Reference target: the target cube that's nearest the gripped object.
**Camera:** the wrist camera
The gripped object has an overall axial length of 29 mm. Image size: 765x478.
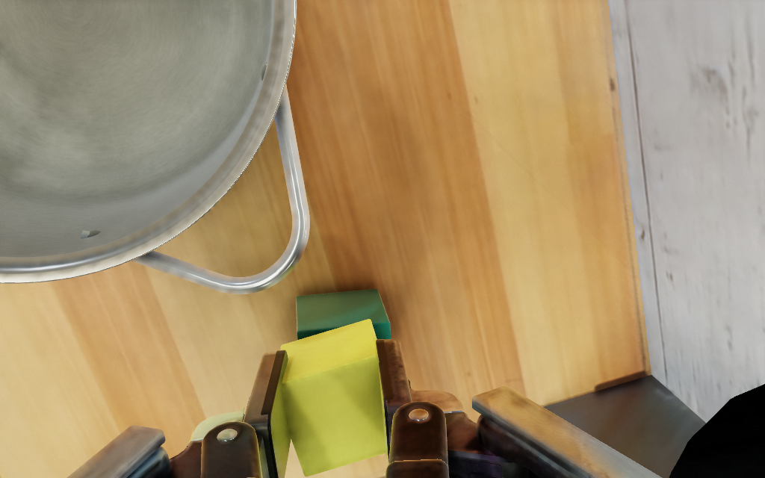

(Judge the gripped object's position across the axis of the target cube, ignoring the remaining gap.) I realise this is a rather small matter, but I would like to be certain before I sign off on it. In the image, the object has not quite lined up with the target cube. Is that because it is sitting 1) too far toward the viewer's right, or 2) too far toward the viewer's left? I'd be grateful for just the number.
2
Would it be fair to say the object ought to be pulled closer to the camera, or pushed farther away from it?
pushed
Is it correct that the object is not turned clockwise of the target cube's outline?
Yes
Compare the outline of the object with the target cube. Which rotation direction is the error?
Counterclockwise
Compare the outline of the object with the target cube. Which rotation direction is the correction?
Clockwise
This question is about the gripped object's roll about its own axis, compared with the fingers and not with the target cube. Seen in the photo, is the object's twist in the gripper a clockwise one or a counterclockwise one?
It's a counterclockwise twist.
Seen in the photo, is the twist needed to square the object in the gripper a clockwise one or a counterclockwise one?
It's a clockwise twist.
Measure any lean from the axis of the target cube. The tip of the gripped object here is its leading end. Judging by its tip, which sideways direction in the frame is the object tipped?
Right
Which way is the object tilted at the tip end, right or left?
Right
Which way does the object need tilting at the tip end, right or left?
Left
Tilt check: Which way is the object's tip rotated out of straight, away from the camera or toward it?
The tip is rotated 6° away from the camera.
